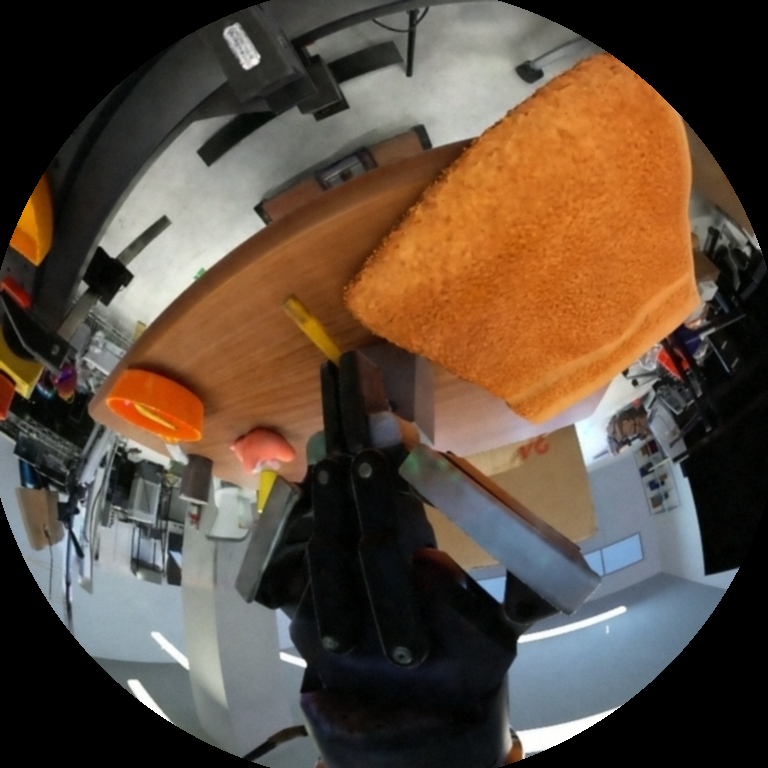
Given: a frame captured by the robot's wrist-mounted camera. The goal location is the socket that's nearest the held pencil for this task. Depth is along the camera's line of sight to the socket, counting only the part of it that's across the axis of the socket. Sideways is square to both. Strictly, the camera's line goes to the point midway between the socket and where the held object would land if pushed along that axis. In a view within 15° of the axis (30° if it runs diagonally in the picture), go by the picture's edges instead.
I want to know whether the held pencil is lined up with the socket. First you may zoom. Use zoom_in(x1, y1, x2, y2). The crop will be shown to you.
zoom_in(350, 370, 450, 470)
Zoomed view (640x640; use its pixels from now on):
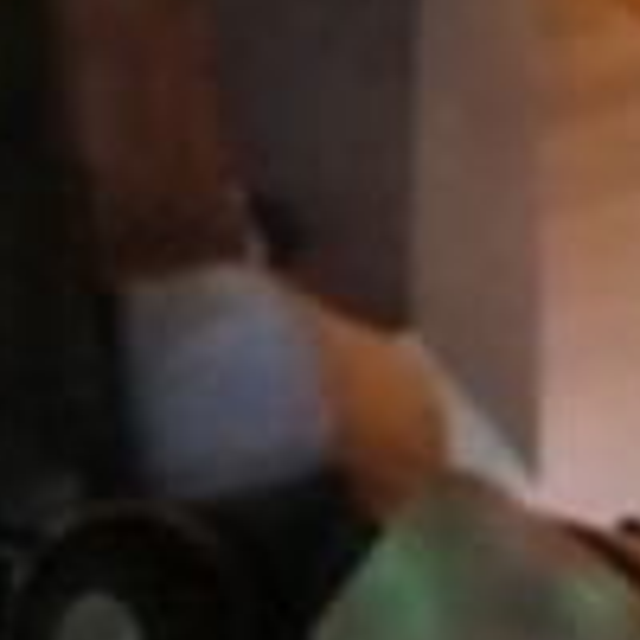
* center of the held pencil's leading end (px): (256, 269)
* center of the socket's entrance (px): (260, 235)
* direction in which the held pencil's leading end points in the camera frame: [0.49, 0.57, 0.66]
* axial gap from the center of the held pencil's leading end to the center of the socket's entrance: 1.4 mm
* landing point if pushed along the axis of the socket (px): (264, 277)

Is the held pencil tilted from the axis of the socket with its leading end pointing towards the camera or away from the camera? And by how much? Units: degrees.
Can't tell exactly from this view: probably between 31 degrees towards and 1 degree away. A closer look or another angle would help.

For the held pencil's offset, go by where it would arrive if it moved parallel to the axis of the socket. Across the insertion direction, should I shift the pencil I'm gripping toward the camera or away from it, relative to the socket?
I should shift it away from the camera.
